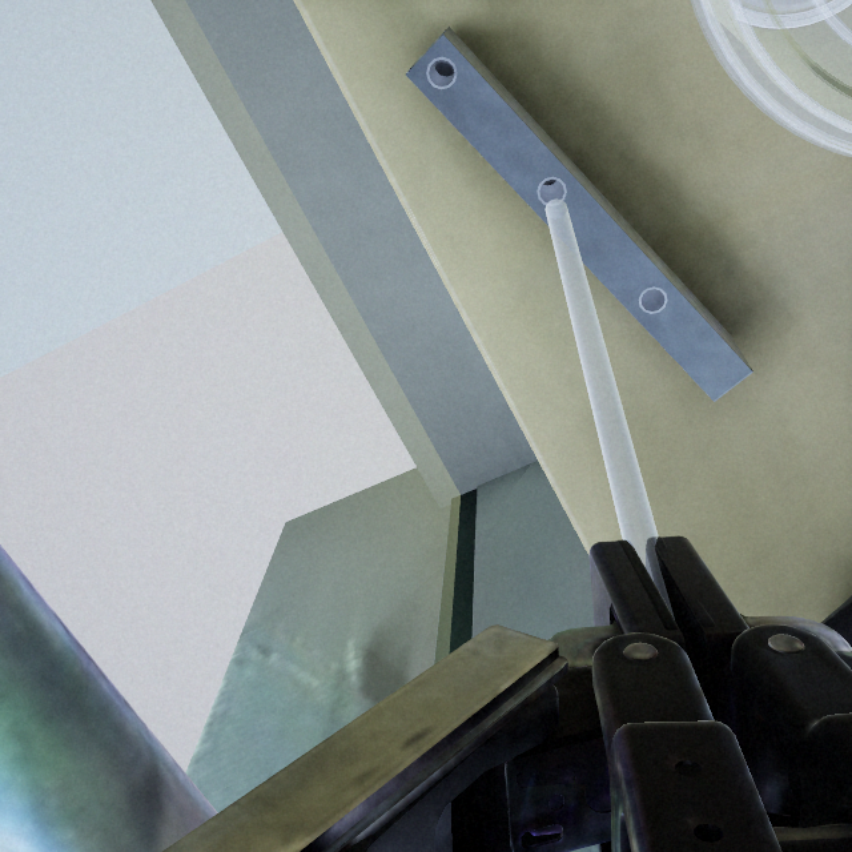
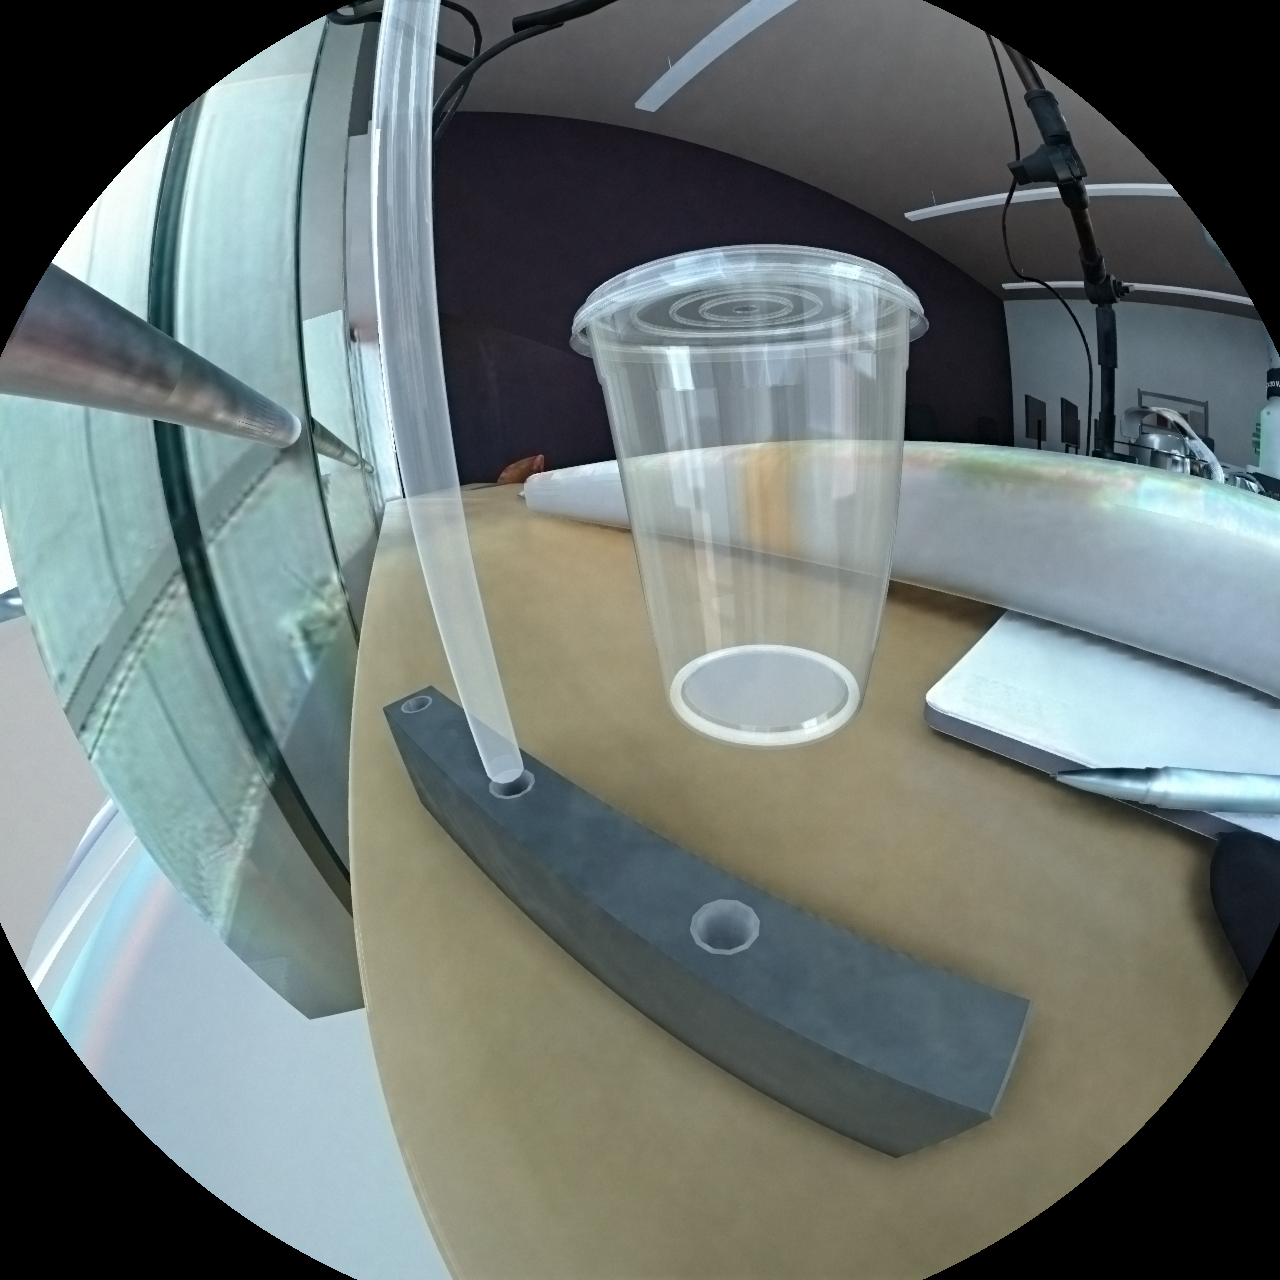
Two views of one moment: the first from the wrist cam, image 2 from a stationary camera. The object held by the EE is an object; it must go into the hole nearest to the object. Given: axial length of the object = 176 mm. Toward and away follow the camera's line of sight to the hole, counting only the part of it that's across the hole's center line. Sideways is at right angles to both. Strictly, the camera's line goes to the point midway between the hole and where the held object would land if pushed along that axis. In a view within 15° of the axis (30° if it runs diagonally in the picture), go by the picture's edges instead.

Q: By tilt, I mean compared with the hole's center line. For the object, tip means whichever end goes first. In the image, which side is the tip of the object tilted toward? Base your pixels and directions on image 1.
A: Left
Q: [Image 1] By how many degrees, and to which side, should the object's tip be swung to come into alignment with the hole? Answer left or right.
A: 4.2 degrees, right
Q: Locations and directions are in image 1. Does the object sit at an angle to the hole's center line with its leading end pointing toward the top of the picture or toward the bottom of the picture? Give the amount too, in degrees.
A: up, 12.2°
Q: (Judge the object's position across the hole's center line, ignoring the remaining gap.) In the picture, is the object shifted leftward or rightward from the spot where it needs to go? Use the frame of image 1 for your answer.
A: It's shifted rightward.
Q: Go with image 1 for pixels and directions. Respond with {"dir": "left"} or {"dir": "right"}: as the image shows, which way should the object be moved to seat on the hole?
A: {"dir": "left"}
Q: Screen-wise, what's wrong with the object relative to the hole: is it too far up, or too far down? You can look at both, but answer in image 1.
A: It's too far down on the screen.
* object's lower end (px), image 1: (556, 209)
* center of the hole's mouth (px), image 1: (551, 191)
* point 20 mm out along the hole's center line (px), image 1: (555, 208)
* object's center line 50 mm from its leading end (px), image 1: (580, 304)
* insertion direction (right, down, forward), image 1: [0.07, -0.43, 0.90]
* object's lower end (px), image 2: (505, 768)
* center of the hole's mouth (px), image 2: (511, 783)
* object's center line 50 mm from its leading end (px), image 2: (422, 432)
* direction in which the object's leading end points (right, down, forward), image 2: [0.02, 0.82, 0.58]
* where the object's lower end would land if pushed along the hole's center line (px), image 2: (514, 796)
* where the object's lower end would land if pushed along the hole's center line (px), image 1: (555, 204)
